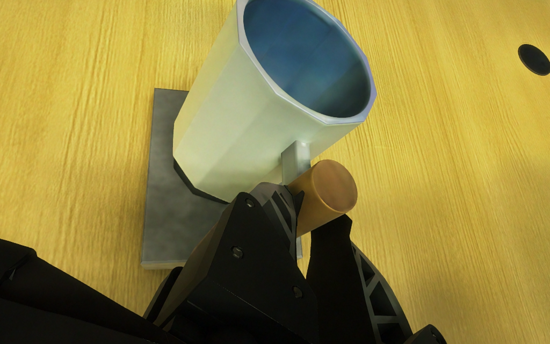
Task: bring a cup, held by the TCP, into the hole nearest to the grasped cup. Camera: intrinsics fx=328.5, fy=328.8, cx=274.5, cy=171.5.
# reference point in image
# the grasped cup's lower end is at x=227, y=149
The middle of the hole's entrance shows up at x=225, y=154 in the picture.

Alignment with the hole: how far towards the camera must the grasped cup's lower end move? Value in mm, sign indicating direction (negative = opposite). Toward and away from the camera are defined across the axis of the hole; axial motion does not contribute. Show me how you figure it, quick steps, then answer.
Bottom at x=227, y=149, hole at x=225, y=154
Gap along the axis ≈ 37.0 mm
Pushed straight in, it lands at x=222, y=169
Its miss has a component of 15.0 px closer to the camera
Scale that way ≈ 1.1 px/mm
Offset = 15.0 / 1.1 = 13.6 mm
Answer: -13.6
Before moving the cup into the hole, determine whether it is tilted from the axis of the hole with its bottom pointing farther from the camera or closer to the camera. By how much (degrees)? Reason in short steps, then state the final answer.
Bottom at x=227, y=149
50 mm back along its center line: x=260, y=111
If it were straight, that would be at x=238, y=112
The difference has a component of 9.5 px farther from the camera
At about 1.41 px/mm, that's 9.5 / 1.41 = 6.7 mm
Its top leans asin(6.7 / 50) = 8° that way, so its bottom points closer to the camera
Answer: closer, 8°
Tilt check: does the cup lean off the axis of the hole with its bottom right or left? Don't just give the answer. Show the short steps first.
Bottom at x=227, y=149
50 mm back along its center line: x=260, y=111
If it were straight, that would be at x=238, y=112
The difference has a component of 21.4 px right
At about 1.7 px/mm, that's 21.4 / 1.7 = 12.6 mm
Its top leans asin(12.6 / 50) = 15° that way, so its bottom points left
Answer: left
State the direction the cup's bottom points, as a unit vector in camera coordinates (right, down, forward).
[-0.51, 0.41, 0.76]
